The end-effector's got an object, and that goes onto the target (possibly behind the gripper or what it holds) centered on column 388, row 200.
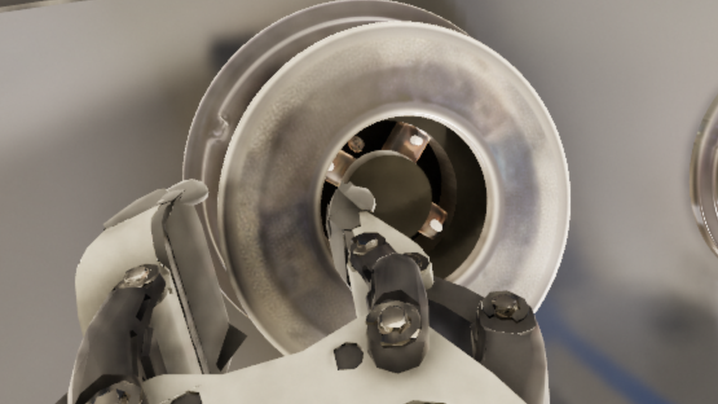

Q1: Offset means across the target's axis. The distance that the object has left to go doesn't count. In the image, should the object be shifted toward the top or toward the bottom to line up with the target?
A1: Toward the bottom
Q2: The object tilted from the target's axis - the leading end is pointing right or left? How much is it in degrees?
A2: Left, 1°
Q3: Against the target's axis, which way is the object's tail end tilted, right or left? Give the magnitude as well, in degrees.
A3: Right, 1°
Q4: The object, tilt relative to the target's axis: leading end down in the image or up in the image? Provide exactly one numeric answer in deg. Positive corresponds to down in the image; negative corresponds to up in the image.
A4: 5
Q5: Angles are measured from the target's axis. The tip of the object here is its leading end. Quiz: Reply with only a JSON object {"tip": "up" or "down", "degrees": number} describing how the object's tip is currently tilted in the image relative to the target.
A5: {"tip": "down", "degrees": 5}
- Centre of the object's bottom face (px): (406, 202)
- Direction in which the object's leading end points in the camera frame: [-0.18, 0.03, 0.98]
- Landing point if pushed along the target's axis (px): (390, 187)
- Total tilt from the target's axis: 5°
